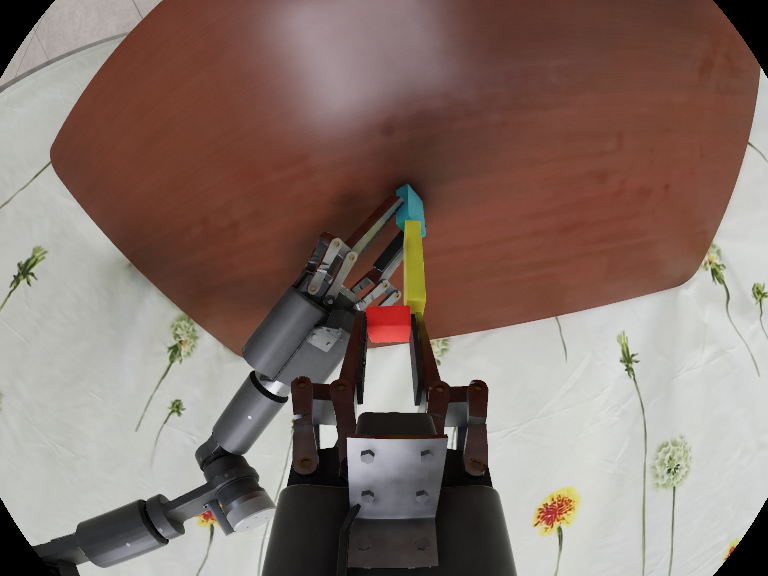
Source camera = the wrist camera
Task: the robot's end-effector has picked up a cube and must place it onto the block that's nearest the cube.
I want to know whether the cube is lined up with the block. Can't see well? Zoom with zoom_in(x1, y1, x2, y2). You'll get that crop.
zoom_in(340, 250, 470, 380)
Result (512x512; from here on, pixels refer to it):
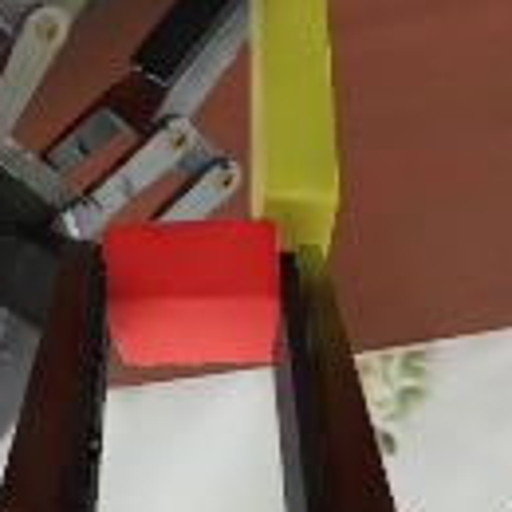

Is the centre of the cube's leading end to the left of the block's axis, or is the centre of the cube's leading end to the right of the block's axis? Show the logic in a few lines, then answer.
Leading end at (196, 256), block at (293, 243)
Gap along the axis ≈ 3.0 mm
Pushed straight on, it lands at (197, 242)
Its miss has a component of 96.2 px left
Scale that way ≈ 5.55 px/mm
Offset = 96.2 / 5.55 = 17.3 mm
=> left

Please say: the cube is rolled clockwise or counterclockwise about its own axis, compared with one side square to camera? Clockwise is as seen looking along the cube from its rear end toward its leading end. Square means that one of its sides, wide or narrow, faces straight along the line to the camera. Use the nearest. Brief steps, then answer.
Across its leading end, its midline runs from (114, 258) to (279, 253)
Square to the camera, that would run from (113, 255) to (279, 256)
So it's rolled about 6° counterclockwise
=> counterclockwise

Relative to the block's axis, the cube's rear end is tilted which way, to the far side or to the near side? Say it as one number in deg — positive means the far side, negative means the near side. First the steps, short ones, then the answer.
If it were straight, the cube would be seen about 55° from end-on
It's seen about 64° from end-on
Its rear end leans 64 - 55 = 9° to the far side, so its leading end points to the near side
=> +9

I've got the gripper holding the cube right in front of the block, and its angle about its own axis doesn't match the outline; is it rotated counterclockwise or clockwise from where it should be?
It's rotated 7° counterclockwise from where it should be.
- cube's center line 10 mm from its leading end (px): (196, 307)
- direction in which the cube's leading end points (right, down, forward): [0.02, -0.86, 0.51]
